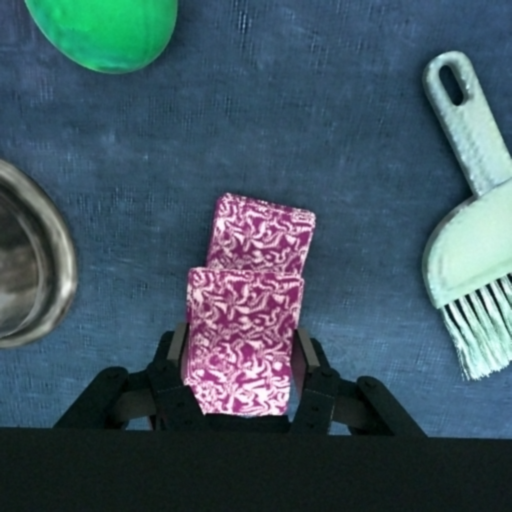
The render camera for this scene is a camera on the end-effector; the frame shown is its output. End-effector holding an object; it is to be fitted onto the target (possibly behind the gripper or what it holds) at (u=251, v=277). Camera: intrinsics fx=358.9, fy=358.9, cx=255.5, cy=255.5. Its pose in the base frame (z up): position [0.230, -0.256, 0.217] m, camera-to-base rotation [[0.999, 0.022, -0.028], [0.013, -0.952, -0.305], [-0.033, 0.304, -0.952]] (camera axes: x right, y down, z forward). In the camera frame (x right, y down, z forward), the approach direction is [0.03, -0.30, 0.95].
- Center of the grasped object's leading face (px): (240,342)
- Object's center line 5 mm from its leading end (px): (240,347)
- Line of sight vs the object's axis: 30.3°
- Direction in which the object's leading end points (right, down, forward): [-0.08, -0.29, 0.95]
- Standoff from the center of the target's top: 0.029 m
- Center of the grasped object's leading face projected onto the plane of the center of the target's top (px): (243,319)
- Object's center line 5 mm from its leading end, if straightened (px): (239,347)
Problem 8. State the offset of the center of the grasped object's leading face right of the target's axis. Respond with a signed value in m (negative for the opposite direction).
-0.002
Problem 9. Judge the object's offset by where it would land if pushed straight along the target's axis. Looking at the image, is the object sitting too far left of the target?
Yes
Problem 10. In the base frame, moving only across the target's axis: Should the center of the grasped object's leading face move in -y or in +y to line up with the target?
+y
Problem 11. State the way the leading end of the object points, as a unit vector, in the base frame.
[-0.11, -0.02, -0.99]
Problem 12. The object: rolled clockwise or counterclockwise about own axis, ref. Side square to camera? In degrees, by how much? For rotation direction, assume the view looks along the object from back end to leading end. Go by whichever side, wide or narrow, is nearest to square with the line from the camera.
Clockwise, 8.4°
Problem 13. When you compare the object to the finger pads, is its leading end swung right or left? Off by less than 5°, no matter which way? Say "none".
none
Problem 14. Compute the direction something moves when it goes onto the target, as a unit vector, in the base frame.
[0.00, 0.00, -1.00]
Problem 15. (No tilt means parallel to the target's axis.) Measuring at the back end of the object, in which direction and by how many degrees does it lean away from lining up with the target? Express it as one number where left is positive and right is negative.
-6.3°
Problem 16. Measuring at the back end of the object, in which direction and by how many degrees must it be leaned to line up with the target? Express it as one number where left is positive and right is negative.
+6.3°
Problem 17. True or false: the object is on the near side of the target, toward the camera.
False
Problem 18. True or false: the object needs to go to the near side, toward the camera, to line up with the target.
True
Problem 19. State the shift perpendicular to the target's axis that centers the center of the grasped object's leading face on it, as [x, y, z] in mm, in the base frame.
[4.9, 28.7, 0.0]
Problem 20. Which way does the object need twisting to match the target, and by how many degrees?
Clockwise, 6.8°
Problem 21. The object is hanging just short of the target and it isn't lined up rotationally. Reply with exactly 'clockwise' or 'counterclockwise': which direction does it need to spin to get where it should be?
clockwise
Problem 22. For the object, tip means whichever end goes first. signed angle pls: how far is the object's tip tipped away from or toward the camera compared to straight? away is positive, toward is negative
+1.9°
